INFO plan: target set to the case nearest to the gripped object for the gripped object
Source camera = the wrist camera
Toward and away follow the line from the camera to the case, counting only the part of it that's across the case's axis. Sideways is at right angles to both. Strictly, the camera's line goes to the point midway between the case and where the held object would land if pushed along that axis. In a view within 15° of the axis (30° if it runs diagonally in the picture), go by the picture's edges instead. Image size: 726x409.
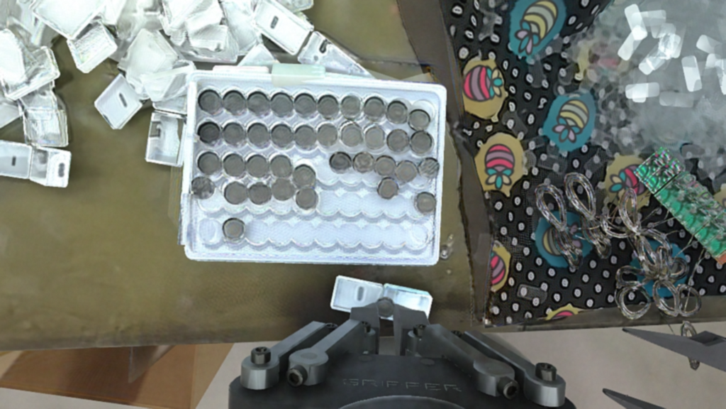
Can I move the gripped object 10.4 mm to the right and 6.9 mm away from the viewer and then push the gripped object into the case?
Not yet. Swing the gripped object's back end 5° to the right, pivoting on its leading end. Then make that move, and push it straight in.
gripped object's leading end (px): [384, 306]
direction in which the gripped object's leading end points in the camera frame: [0.02, -0.08, 1.00]
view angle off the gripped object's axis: 19°
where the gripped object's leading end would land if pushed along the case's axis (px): [383, 304]
